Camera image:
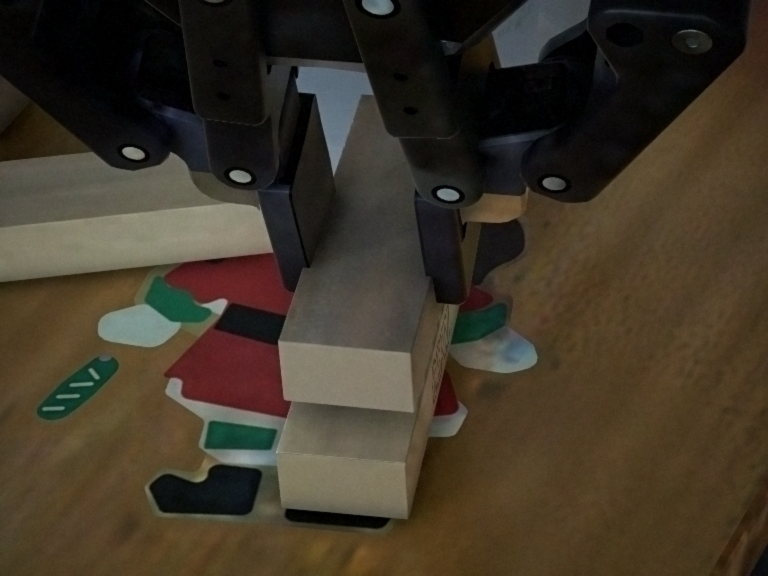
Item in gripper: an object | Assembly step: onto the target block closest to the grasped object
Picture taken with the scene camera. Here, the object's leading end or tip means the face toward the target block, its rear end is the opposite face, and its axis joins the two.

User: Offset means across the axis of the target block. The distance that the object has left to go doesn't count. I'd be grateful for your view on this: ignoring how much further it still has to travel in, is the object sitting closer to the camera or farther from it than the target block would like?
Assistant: farther

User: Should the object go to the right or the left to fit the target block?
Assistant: It should go to the left.

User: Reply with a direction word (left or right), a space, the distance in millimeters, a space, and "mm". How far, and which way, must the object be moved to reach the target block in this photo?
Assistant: left 2.7 mm
